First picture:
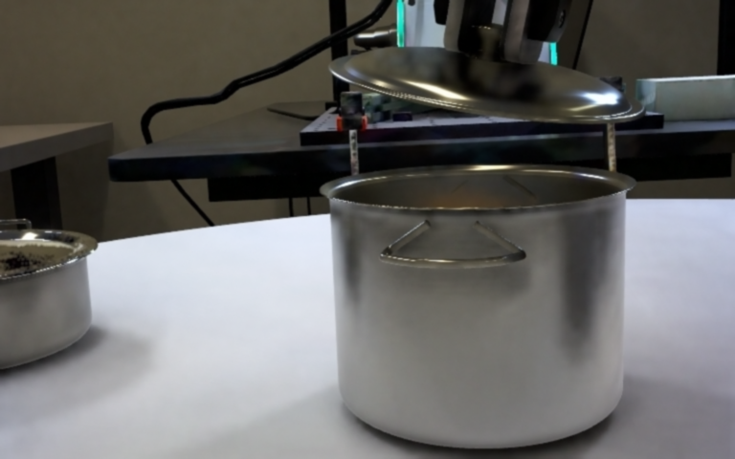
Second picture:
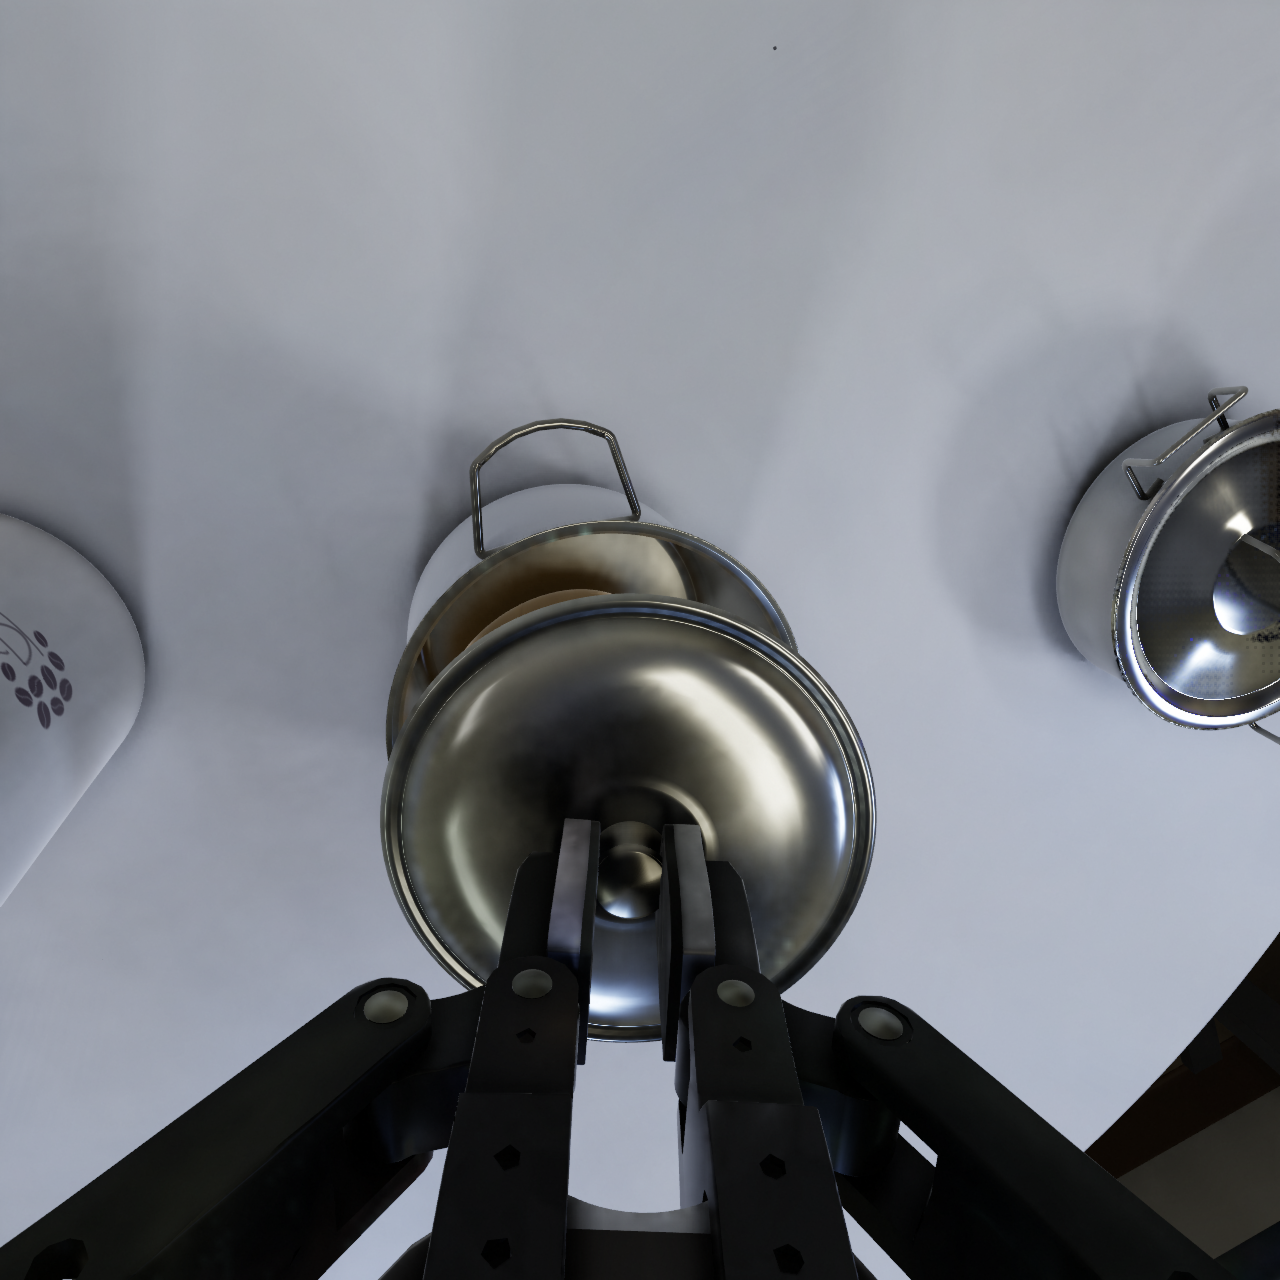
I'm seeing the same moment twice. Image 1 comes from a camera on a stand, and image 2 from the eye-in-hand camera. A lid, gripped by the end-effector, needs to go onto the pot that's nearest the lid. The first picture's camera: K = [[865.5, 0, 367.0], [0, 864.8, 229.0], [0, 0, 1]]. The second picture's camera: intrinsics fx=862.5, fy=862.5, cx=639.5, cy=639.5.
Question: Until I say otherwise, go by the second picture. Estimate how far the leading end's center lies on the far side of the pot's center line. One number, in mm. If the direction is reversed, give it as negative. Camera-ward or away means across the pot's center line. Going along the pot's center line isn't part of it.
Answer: 8.2
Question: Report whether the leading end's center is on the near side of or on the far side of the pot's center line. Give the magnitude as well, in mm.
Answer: 8.2 mm to the far side
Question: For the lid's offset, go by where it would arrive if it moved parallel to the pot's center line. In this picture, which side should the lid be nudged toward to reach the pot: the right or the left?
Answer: It should be nudged toward the right.
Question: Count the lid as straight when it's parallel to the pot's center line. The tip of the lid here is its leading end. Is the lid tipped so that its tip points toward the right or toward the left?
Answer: Its tip points toward the right.
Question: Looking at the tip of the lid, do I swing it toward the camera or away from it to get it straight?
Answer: Toward
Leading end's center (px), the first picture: [484, 85]
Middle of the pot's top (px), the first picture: [474, 182]
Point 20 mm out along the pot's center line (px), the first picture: [473, 116]
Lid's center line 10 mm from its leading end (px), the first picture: [489, 53]
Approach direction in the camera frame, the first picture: [0.04, 0.98, 0.19]
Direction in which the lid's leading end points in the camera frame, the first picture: [-0.11, 0.94, 0.33]
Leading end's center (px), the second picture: [629, 834]
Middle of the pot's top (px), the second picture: [606, 729]
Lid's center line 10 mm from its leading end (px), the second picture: [630, 860]
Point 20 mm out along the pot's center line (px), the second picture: [624, 772]
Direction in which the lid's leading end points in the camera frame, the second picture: [-0.02, -0.27, 0.96]
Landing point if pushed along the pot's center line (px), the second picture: [602, 766]
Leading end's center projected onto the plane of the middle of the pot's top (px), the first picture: [485, 178]
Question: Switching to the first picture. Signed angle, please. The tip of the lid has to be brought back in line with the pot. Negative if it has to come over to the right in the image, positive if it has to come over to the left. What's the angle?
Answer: -10°
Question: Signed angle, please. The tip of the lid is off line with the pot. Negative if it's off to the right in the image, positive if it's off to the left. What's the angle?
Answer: 10°
